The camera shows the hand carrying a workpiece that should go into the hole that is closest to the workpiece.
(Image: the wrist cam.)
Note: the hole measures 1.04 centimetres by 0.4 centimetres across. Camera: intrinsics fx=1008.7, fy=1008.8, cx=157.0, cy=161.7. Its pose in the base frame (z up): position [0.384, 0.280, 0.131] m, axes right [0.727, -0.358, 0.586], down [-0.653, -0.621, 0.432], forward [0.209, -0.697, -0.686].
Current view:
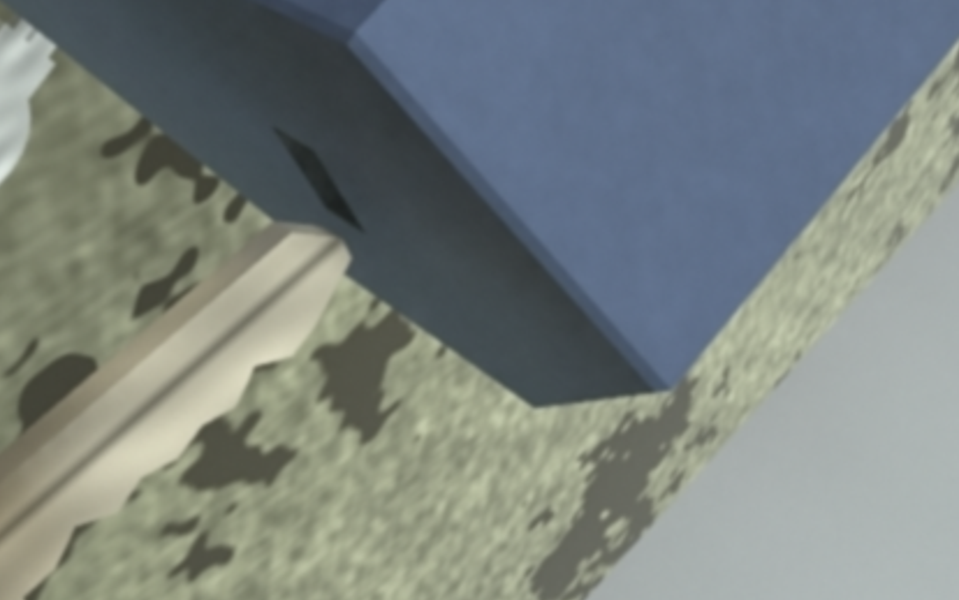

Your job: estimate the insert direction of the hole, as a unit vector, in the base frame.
[0.99, 0.12, 0.00]
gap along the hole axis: 3.5 mm
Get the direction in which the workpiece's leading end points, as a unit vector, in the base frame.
[1.00, -0.04, 0.02]
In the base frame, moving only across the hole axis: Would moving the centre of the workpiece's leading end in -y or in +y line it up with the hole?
-y
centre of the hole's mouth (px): (320, 182)
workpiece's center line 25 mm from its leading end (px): (51, 487)
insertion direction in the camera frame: [0.68, -0.72, 0.12]
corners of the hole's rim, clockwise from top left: (277, 132), (315, 155), (361, 229), (325, 206)
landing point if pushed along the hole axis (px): (367, 200)
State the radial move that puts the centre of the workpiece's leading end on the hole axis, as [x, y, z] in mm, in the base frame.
[0.3, -2.5, -5.9]
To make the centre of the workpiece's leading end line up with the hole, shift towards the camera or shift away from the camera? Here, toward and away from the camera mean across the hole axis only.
away
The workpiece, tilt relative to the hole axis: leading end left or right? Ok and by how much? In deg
right, 6°
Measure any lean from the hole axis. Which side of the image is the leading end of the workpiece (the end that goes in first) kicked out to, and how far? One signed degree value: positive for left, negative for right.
-6°
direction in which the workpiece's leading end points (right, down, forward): [0.76, -0.62, 0.22]
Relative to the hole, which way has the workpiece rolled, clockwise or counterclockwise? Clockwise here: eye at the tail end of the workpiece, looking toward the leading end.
counterclockwise
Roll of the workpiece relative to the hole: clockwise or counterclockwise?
counterclockwise
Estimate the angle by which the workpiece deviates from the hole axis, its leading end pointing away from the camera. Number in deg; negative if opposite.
+7
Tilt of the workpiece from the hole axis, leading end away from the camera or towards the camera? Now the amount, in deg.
away, 7°
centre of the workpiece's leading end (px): (334, 238)
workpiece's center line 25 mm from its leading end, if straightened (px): (84, 516)
